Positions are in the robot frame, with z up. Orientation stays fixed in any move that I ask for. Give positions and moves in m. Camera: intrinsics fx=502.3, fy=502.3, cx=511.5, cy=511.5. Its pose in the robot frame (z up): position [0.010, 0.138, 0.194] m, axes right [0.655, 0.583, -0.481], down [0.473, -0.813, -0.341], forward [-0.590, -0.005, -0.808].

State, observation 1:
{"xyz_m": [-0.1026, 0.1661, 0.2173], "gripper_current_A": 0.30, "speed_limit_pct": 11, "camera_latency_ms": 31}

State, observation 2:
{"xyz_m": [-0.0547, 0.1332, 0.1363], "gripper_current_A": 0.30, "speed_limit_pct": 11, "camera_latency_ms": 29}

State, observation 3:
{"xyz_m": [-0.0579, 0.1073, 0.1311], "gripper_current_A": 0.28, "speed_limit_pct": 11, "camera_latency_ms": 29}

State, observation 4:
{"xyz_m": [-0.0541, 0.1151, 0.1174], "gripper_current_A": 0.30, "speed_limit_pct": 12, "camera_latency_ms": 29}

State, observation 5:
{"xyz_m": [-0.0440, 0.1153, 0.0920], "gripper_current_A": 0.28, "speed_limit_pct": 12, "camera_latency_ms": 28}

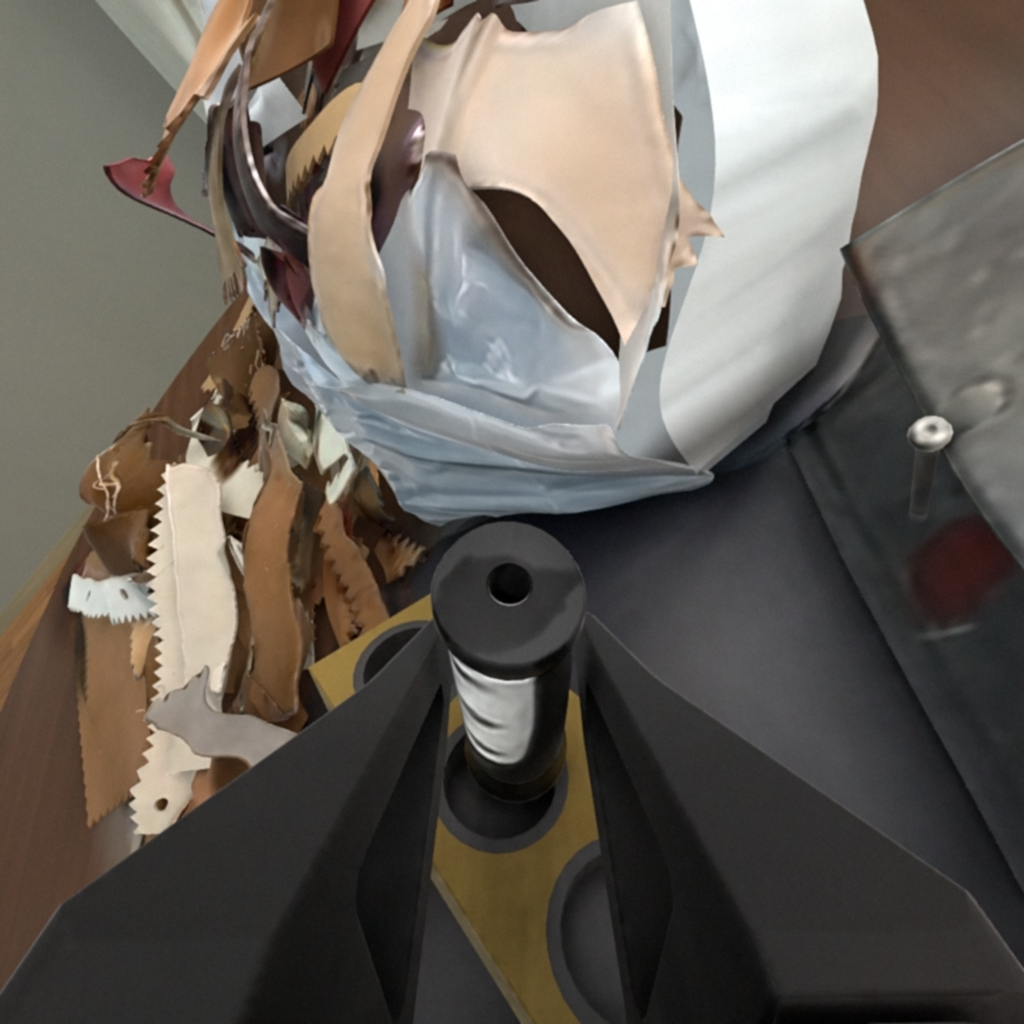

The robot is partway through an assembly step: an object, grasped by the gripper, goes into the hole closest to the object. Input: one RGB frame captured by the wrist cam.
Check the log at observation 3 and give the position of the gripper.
[-0.0579, 0.1073, 0.1311]
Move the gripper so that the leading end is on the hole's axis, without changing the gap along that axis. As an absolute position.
[-0.0421, 0.1095, 0.0966]
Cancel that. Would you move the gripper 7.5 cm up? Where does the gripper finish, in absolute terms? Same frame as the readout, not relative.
[-0.0440, 0.1153, 0.1670]
